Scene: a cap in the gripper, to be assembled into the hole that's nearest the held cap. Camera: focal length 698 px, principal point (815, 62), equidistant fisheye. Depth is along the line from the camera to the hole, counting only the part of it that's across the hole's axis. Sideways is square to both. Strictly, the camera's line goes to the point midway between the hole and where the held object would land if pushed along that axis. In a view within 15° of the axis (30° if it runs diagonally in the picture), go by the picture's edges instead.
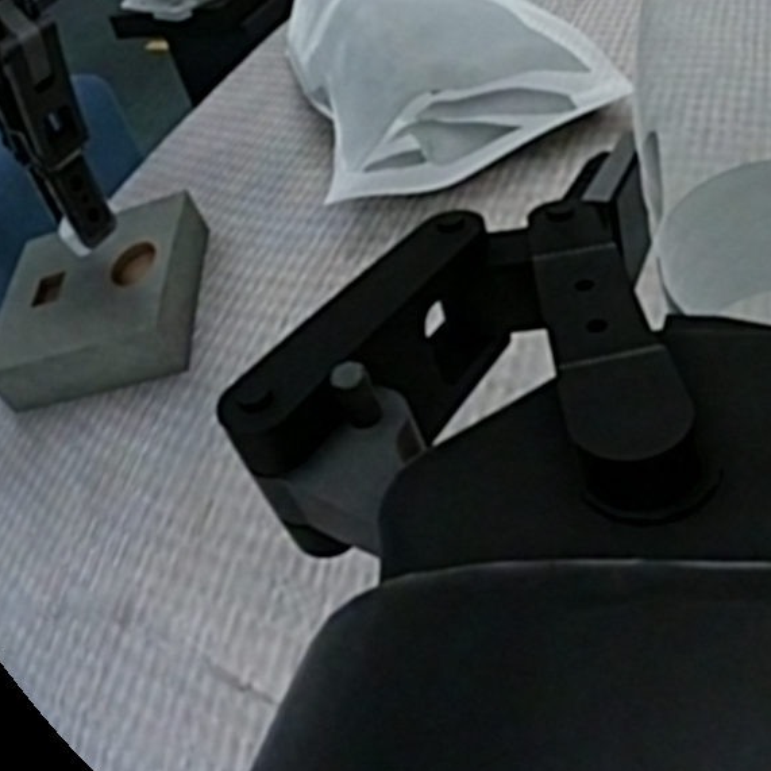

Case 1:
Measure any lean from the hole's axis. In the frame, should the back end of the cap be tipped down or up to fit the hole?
up
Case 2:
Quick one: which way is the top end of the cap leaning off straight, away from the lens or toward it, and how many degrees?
Away from the lens, 3°
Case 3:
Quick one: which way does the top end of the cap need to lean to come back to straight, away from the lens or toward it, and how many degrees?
Toward the lens, 3°
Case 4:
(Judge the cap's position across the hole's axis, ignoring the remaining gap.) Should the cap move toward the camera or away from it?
away
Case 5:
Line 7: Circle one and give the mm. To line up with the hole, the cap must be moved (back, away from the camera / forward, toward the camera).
Back, away from the camera, 7.4 mm
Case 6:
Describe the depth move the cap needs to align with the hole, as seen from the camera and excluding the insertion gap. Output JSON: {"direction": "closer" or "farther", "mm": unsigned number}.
{"direction": "farther", "mm": 7.4}
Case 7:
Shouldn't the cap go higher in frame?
Yes
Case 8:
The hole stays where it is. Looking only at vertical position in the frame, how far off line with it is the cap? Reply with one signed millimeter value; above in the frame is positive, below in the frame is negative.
-7.6 mm
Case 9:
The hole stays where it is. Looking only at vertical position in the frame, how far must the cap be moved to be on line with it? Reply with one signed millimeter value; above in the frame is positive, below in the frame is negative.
+7.6 mm
